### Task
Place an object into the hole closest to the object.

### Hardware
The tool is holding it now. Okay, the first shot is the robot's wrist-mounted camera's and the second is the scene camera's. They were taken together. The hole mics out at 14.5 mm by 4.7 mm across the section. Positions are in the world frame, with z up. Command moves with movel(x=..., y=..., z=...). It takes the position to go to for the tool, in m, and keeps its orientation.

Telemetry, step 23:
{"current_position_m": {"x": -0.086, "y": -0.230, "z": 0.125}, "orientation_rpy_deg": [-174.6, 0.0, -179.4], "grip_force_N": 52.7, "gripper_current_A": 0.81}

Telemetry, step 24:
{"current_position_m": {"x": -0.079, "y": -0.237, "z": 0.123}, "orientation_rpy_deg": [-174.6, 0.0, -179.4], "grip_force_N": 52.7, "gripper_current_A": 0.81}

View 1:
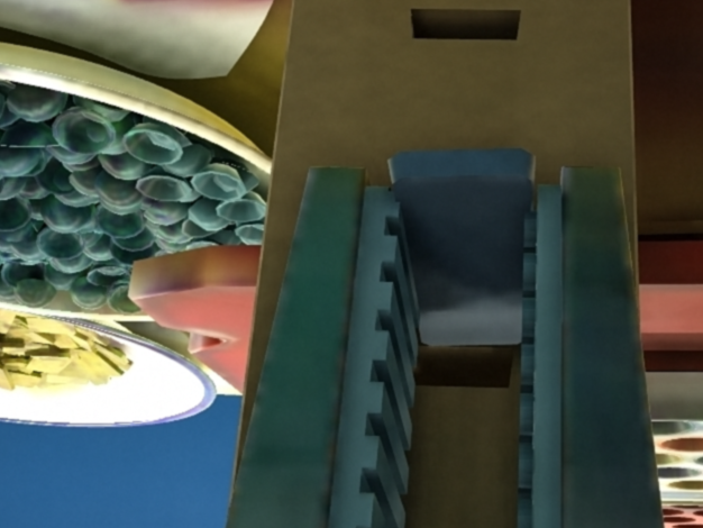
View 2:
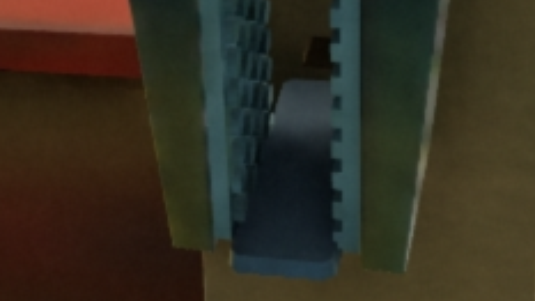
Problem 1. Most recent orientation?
[-174.6, 0.0, -179.4]
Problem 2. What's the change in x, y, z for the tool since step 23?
{"x": 0.007, "y": -0.007, "z": -0.002}
